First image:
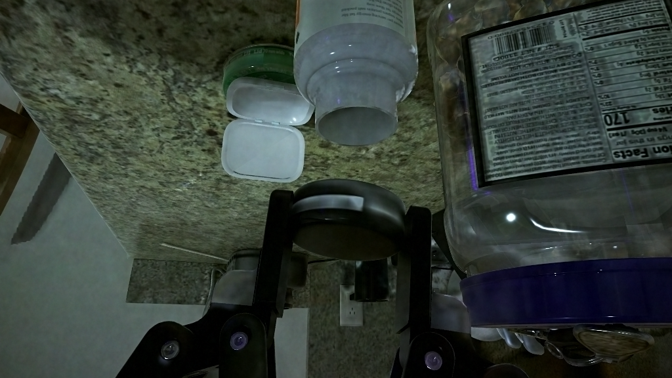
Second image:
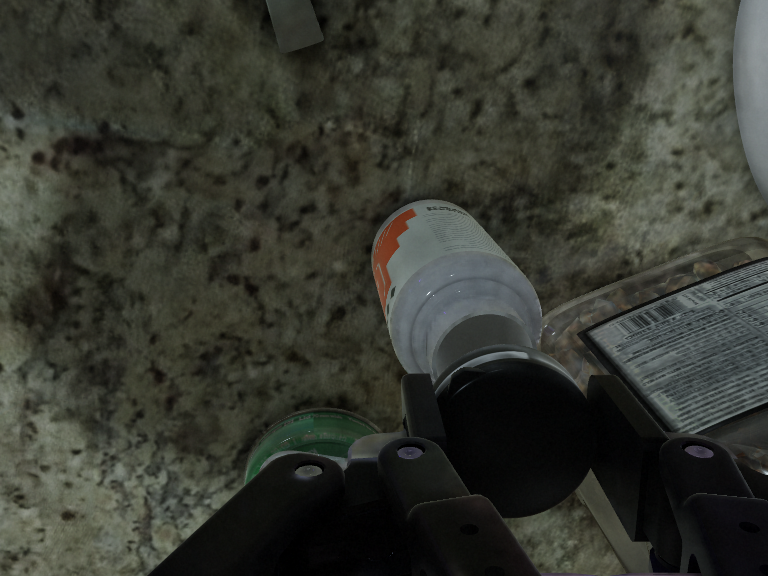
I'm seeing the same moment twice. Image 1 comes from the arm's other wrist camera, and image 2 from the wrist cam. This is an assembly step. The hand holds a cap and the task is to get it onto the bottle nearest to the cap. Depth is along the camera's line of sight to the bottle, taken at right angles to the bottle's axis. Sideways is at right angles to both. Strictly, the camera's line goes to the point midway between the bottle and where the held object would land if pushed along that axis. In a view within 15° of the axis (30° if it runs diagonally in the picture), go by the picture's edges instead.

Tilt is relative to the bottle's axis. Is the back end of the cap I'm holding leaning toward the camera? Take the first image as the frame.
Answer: Yes.

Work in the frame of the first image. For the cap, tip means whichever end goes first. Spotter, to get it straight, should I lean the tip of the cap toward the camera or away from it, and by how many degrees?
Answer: Toward the camera, 7°

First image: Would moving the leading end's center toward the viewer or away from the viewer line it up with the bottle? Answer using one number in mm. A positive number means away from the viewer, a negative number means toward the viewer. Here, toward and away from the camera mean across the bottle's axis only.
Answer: -0.5

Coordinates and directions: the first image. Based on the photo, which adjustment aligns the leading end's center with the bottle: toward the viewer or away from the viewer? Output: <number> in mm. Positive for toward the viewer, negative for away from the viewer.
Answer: 0.5

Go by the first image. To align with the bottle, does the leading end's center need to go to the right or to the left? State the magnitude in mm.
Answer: 3.1 mm right

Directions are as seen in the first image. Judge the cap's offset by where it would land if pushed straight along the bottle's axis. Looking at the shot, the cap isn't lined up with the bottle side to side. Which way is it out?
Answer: Left

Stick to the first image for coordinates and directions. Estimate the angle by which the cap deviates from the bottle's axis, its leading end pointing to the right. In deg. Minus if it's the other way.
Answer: 6

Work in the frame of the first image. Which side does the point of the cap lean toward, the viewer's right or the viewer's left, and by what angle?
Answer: The viewer's right, 6°
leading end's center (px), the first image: (348, 205)
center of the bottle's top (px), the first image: (356, 127)
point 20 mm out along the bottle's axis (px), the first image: (356, 175)
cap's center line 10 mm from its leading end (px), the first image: (345, 231)
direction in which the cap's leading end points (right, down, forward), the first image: [0.12, -0.88, 0.45]
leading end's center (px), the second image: (502, 418)
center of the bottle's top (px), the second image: (484, 360)
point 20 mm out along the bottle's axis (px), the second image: (502, 393)
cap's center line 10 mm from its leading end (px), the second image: (509, 437)
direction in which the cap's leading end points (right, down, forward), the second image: [0.01, -0.25, 0.97]
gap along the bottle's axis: 31.1 mm
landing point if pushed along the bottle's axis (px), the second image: (474, 362)
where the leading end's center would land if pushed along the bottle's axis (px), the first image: (348, 128)
